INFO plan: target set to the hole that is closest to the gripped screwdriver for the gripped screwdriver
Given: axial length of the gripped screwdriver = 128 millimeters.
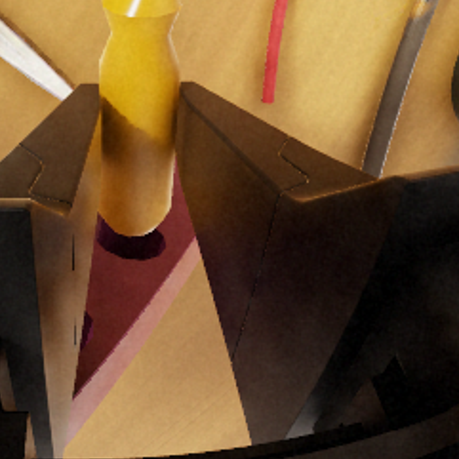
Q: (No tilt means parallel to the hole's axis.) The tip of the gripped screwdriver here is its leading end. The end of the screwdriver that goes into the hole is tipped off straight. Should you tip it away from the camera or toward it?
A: toward
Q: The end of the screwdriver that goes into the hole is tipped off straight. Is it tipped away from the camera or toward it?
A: away
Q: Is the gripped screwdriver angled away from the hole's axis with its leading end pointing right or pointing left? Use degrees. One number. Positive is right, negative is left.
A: 9
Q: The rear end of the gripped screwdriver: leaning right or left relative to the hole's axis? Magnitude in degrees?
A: Left, 9 deg
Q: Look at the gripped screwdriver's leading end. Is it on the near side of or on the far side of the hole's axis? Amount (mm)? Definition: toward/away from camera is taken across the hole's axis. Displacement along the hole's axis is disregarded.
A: Near side, 8.4 mm
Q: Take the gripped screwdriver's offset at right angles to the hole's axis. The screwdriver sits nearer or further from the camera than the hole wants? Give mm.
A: Nearer, 8.4 mm.
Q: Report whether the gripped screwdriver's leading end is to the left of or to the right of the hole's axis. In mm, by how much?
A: Left, 0.5 mm
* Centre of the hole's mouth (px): [130, 237]
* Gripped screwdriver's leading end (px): [132, 221]
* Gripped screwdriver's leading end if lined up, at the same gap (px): [139, 204]
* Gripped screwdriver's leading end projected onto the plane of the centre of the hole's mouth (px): [122, 255]
